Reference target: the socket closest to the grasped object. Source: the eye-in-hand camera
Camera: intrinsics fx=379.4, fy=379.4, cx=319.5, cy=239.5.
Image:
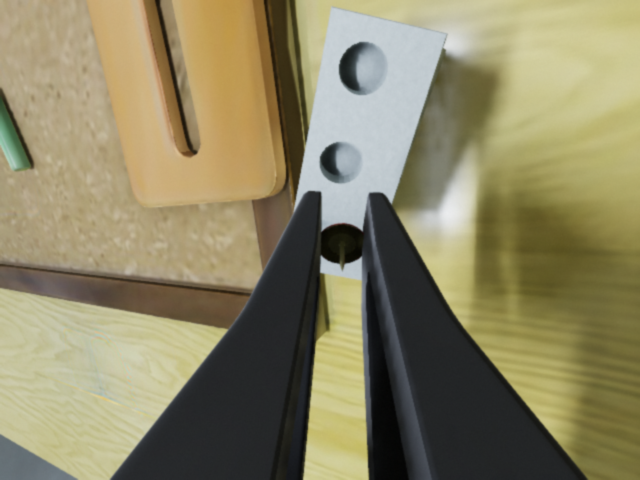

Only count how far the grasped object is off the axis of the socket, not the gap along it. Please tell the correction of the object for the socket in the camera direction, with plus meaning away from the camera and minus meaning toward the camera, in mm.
-5.8 mm
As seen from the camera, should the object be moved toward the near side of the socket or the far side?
near
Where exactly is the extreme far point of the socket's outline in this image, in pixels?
[341, 183]
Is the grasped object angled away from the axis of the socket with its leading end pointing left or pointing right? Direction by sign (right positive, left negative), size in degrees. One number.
1
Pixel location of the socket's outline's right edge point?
[362, 162]
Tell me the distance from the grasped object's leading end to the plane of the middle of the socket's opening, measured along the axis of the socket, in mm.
33.5 mm
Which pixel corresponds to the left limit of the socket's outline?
[319, 164]
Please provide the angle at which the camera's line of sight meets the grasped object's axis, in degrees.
37°
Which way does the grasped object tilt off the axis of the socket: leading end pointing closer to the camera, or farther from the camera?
Closer
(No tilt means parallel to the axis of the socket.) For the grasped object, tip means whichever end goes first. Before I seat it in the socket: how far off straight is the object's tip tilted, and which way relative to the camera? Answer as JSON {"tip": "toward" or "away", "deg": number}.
{"tip": "toward", "deg": 8}
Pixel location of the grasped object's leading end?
[341, 238]
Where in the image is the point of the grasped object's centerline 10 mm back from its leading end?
[342, 268]
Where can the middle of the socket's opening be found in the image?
[341, 163]
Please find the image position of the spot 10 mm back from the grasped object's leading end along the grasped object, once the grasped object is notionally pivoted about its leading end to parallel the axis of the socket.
[342, 263]
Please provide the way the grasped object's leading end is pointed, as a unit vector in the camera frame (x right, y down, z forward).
[0.04, -0.61, 0.79]
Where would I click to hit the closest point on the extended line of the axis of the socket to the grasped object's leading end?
[343, 214]
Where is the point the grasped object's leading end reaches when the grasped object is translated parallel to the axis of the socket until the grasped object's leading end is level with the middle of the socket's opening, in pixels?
[339, 182]
